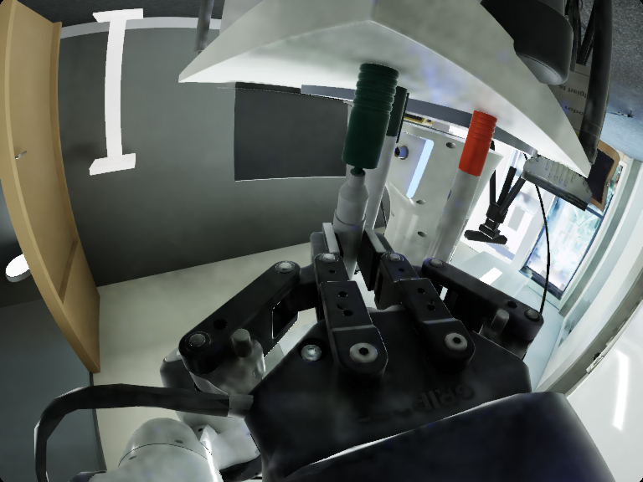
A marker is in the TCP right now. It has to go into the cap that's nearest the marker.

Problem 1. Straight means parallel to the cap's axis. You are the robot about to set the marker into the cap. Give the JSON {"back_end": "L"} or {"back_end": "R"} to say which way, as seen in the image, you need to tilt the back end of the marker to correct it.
{"back_end": "L"}
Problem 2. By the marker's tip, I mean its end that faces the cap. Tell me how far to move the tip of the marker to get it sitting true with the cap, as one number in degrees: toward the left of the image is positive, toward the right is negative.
-2°
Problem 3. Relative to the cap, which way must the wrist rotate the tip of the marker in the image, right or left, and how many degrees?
Right, 2 degrees
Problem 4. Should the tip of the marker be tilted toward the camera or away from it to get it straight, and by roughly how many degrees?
Away from the camera, 20°
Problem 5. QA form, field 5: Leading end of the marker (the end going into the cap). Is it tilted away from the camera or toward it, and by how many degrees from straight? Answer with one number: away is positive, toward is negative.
-20°
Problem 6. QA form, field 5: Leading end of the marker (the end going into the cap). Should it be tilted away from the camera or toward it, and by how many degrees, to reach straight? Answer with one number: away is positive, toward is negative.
20°
